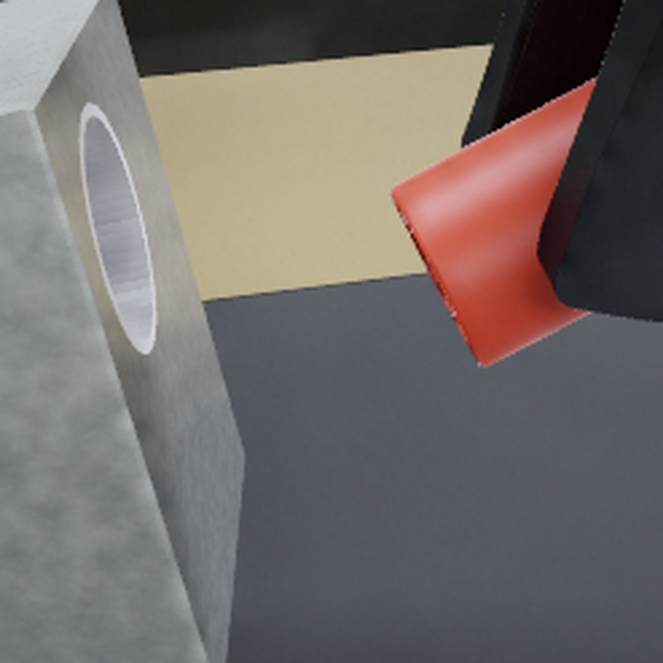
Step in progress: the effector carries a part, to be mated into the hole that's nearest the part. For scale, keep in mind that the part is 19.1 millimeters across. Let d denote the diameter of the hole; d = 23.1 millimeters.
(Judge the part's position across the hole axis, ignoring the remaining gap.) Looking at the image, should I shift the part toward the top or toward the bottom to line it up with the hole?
Shift it toward the top of the image.

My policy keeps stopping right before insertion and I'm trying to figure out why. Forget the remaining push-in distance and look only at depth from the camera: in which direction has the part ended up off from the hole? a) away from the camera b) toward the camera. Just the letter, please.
b

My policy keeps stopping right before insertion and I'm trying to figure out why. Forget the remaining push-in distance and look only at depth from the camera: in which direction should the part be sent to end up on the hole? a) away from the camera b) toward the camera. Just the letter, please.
a

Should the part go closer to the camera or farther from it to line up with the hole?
Farther

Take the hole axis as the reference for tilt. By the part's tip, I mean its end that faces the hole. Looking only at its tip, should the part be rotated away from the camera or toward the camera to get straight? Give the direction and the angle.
Away from the camera, 3°

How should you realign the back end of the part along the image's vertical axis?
Tilt it down

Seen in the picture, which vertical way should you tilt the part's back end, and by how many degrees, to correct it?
Down, 16°

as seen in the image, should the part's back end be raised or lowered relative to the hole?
it should be lowered.
